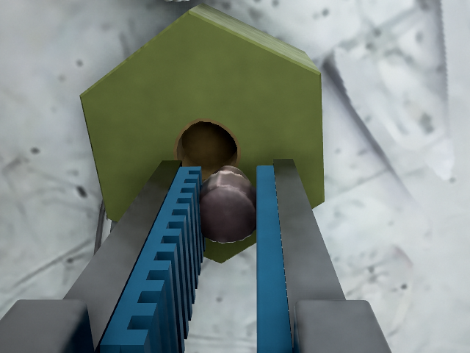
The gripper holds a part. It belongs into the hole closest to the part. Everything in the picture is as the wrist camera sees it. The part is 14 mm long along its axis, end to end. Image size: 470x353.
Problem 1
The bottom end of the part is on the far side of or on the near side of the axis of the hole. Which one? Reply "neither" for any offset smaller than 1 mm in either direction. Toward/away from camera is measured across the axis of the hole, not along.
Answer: Far side
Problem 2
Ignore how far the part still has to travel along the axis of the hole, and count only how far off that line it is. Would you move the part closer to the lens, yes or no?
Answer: Yes
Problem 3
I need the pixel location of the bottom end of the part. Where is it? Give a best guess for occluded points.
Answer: (229, 182)
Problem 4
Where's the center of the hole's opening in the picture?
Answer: (206, 151)
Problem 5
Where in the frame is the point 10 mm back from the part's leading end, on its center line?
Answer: (227, 204)
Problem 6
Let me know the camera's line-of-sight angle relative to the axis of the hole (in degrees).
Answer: 20
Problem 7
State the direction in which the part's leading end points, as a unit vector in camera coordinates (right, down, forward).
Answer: [0.03, -0.39, 0.92]
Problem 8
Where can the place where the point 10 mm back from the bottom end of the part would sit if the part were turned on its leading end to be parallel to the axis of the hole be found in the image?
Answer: (227, 204)
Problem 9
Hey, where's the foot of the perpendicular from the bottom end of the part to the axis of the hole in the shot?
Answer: (203, 163)
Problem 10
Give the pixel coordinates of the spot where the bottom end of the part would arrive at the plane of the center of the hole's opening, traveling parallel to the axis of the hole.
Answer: (230, 168)
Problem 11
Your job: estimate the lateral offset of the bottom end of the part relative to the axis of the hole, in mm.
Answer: 6.3
